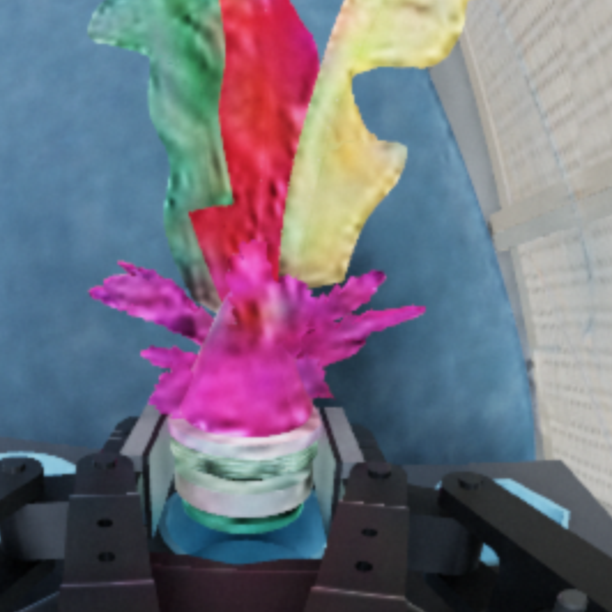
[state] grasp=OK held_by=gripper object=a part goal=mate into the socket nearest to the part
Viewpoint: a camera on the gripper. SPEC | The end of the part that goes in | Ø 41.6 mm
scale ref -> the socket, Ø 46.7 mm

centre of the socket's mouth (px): (249, 518)
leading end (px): (242, 502)
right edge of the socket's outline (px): (331, 519)
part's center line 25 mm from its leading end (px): (244, 422)
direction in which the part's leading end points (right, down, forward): [-0.04, 0.99, 0.14]
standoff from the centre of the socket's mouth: 3.4 mm
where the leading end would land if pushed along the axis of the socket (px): (242, 511)

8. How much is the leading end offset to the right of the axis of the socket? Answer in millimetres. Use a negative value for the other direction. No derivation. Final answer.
-2.1

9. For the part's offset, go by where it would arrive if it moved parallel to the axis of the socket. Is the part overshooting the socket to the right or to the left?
left

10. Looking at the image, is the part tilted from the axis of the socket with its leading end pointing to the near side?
yes

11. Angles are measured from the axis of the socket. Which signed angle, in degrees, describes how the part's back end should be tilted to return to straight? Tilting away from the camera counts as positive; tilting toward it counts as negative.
-4°
